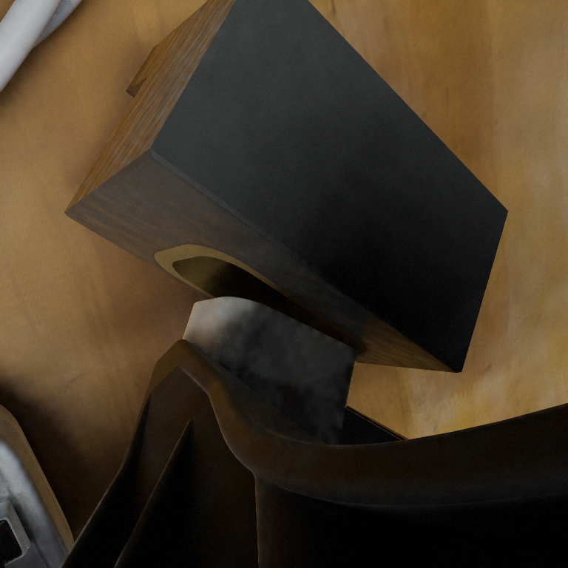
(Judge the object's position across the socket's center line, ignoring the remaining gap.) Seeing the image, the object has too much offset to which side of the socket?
The right
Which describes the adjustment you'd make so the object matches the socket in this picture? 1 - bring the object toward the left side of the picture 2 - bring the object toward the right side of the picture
1
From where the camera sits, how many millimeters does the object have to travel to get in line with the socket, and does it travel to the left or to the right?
6.3 mm, to the left
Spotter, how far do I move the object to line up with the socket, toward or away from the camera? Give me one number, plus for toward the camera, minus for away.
+2.0 mm
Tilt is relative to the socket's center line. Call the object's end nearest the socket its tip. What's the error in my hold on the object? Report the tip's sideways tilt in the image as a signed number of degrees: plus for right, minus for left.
-8°
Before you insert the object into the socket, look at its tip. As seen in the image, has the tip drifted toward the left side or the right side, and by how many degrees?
The left side, 8 degrees
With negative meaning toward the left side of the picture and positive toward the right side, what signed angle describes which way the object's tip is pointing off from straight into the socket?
-8°
